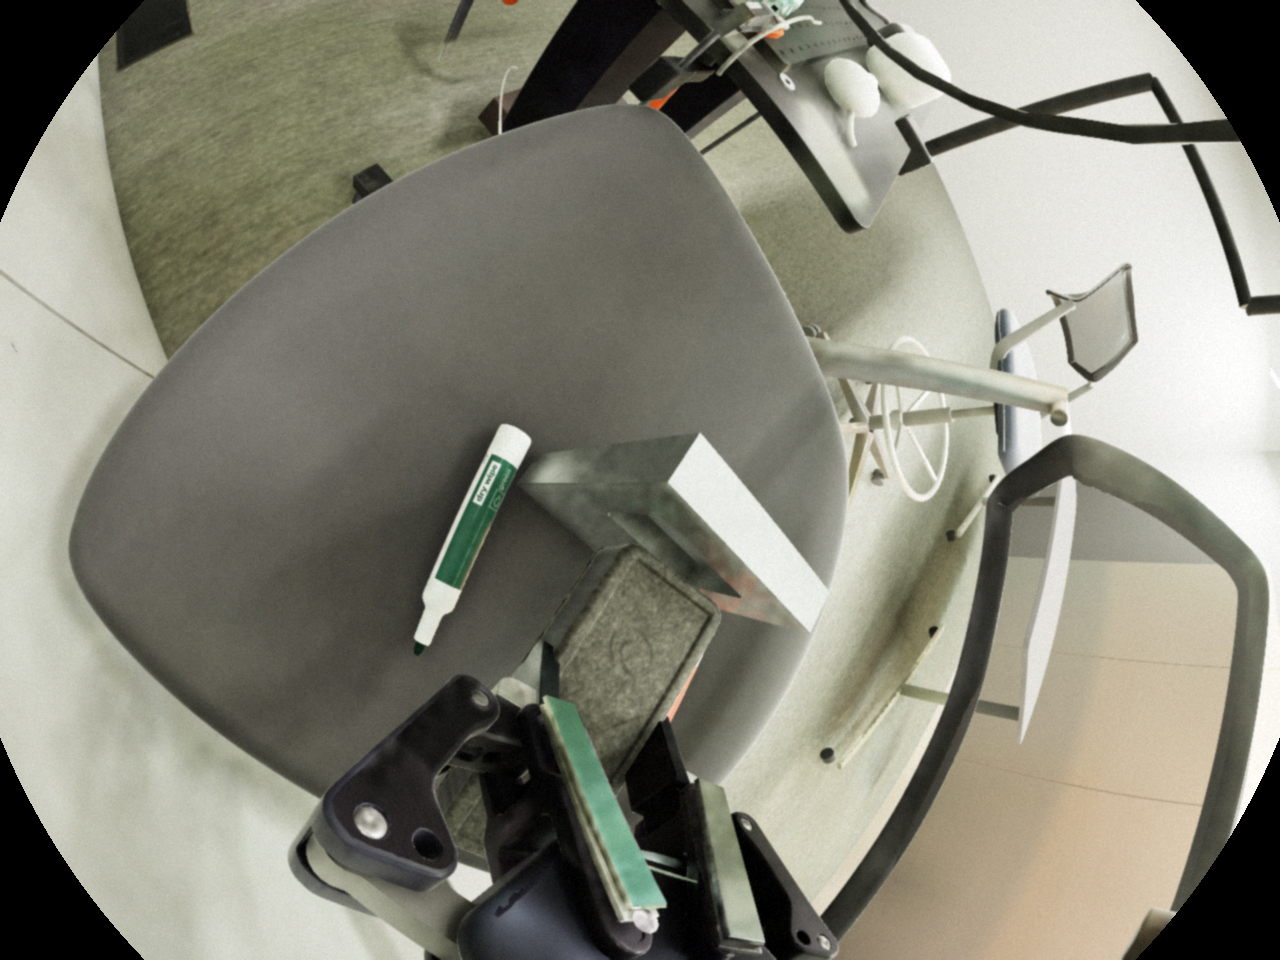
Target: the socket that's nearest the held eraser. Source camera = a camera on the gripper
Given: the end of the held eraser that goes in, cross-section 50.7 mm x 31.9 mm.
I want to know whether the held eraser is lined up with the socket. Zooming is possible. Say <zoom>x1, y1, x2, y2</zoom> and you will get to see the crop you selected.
<zoom>520, 510, 790, 780</zoom>
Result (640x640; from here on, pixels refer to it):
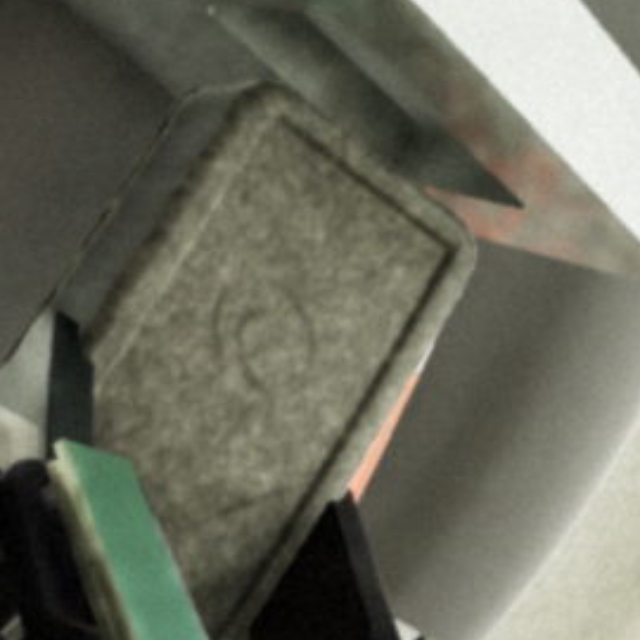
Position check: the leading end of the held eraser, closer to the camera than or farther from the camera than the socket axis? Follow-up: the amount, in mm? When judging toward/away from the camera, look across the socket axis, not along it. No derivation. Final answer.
Farther, 2 mm
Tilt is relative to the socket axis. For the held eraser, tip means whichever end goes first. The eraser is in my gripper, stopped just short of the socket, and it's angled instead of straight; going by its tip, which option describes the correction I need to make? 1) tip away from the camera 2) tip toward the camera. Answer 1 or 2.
2
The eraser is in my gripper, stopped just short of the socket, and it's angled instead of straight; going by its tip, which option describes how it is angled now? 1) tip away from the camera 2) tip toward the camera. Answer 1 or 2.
1
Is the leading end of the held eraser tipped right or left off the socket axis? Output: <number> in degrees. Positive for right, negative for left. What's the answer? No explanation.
-1
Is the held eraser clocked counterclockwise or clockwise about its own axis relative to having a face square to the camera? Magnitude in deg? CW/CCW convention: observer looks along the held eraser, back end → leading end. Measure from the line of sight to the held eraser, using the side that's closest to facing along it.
Clockwise, 25°
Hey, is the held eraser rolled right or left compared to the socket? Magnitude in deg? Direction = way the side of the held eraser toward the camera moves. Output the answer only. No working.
Left, 11°
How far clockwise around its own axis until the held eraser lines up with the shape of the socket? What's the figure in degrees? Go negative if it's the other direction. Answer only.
11
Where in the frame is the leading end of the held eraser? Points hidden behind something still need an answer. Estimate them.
(339, 153)
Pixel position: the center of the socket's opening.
(366, 109)
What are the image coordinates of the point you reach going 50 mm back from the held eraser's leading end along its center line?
(178, 413)
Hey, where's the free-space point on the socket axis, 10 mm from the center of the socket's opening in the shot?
(335, 159)
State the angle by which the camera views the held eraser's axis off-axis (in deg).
75°
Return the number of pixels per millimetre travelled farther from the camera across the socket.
1.7
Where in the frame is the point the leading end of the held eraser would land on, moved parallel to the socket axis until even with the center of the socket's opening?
(365, 111)
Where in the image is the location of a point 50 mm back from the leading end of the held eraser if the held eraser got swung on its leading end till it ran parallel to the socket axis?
(173, 410)
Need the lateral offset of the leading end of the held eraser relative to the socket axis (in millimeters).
2 mm
